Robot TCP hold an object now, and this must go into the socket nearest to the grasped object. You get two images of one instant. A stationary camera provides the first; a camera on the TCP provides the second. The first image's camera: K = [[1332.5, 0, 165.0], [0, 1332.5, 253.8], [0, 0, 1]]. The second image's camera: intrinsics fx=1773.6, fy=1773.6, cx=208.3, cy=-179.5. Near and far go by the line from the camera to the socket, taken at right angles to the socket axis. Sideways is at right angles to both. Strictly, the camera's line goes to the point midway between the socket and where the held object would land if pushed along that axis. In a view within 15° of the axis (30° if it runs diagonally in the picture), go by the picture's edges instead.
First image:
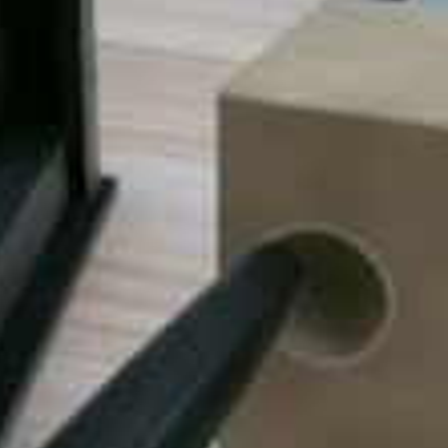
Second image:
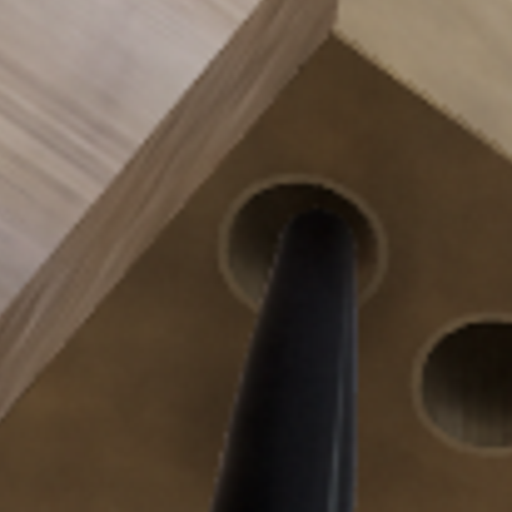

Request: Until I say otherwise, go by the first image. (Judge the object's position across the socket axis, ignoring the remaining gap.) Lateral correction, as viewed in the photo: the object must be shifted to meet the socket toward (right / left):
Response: Right

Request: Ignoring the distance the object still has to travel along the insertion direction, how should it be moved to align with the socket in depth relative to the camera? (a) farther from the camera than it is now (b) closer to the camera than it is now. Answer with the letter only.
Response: a

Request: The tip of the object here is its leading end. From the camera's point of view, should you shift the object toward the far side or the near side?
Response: The far side
